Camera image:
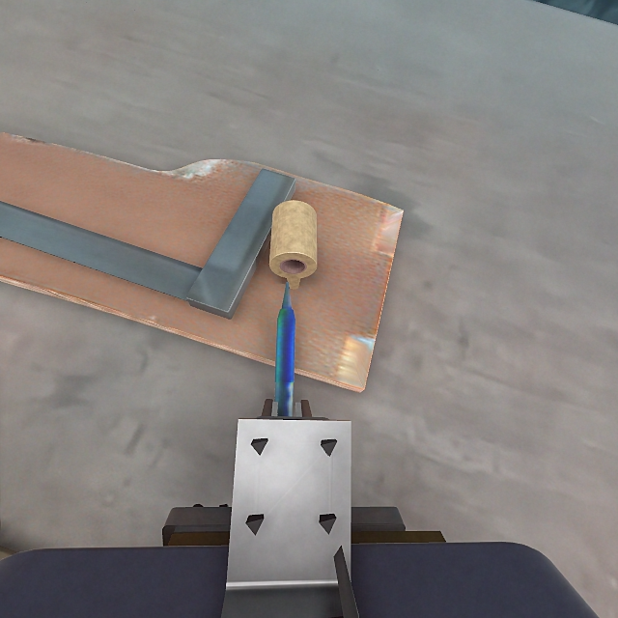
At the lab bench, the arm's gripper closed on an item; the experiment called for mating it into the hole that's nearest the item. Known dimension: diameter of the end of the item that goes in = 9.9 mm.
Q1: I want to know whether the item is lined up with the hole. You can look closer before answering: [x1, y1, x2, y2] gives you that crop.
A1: [240, 220, 350, 330]
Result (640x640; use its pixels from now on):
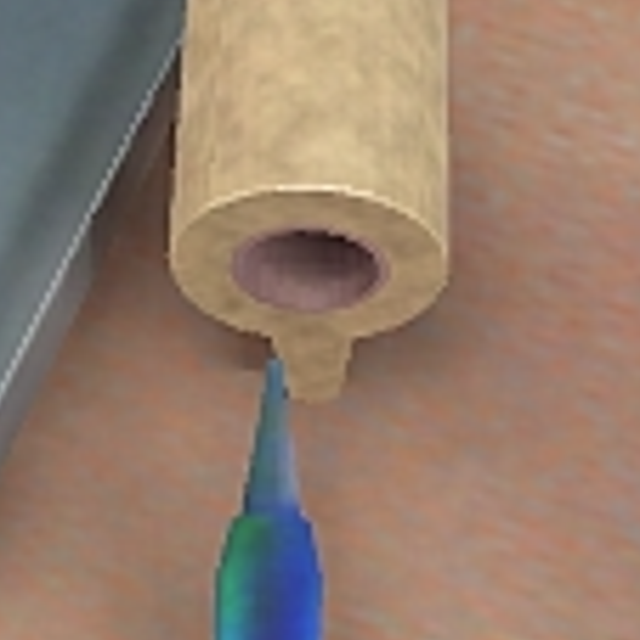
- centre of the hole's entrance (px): (309, 270)
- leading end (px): (275, 360)
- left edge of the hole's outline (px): (239, 267)
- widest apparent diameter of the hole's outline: 139 px
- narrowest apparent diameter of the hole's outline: 76 px
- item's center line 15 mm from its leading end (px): (271, 491)
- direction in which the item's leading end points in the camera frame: [0.01, -0.97, 0.23]
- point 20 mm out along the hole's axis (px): (304, 427)
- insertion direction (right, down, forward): [0.00, -0.90, 0.43]
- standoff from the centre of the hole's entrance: 10.0 mm
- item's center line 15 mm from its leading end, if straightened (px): (270, 481)
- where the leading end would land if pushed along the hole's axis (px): (278, 284)
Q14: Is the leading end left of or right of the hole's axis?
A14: left
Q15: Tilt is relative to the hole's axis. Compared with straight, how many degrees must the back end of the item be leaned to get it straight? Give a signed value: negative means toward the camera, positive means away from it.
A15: -12.3°
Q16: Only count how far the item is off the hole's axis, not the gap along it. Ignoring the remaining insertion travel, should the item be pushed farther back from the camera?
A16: No.
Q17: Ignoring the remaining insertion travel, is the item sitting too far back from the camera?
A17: Yes.
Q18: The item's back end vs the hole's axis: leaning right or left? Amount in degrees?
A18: 0.3° right
